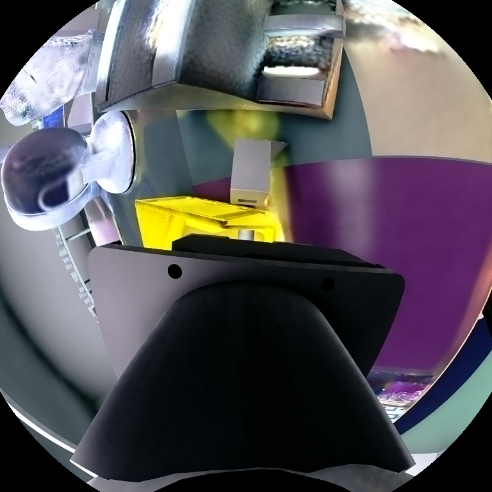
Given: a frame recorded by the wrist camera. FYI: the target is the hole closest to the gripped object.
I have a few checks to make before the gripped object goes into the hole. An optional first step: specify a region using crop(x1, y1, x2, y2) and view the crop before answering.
crop(190, 170, 290, 270)
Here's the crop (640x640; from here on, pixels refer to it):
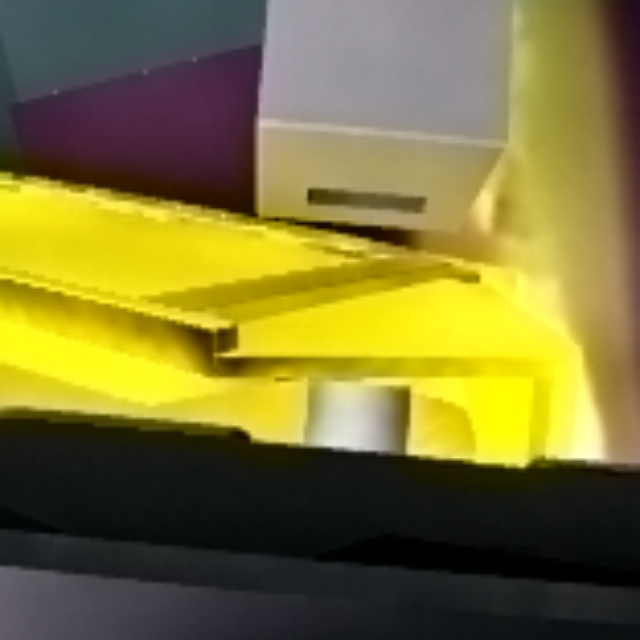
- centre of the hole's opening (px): [368, 200]
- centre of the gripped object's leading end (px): [360, 388]
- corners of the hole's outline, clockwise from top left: [308, 187], [432, 198], [425, 213], [306, 203]
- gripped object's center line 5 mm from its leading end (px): [357, 426]
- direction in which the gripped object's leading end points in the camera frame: [0.08, -0.97, 0.21]
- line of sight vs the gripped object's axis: 74 degrees
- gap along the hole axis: 23 mm
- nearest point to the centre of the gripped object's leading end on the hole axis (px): [356, 383]
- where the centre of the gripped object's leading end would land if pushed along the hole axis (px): [371, 210]
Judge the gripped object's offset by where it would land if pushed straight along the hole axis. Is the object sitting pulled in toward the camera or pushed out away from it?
Pushed out away from the camera, 4 mm.
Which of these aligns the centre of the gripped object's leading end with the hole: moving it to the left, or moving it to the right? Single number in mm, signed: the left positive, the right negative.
1
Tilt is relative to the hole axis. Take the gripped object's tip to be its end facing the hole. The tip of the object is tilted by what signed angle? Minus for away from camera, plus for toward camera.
-7°
